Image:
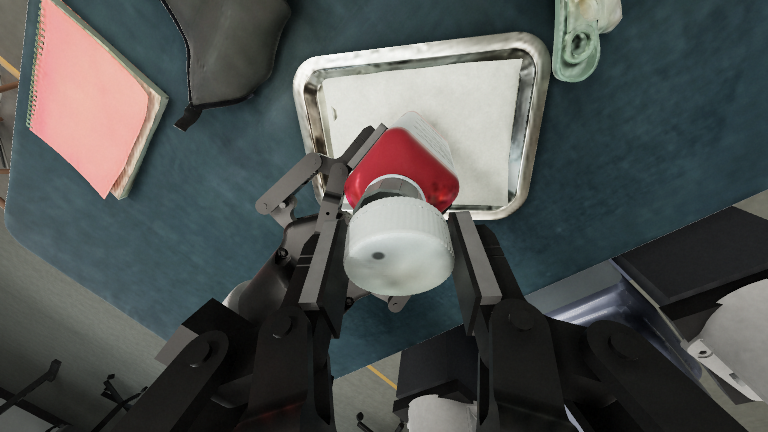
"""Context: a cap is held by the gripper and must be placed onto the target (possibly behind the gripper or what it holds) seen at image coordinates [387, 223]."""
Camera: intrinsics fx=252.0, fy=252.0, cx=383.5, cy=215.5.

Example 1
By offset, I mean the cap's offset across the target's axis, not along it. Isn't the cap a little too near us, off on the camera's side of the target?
Yes

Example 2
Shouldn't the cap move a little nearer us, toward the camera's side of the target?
No

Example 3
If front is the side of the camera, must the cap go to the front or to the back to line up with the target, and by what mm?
To the back, 5 mm.

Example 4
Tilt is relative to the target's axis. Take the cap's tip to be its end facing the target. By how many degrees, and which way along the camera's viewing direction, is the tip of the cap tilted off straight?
15° toward the camera

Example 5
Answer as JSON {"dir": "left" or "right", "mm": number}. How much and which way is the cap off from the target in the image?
{"dir": "right", "mm": 5}

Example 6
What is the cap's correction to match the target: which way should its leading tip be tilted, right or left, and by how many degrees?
Right, 13 degrees

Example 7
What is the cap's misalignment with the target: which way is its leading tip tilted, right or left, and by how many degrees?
Left, 13 degrees
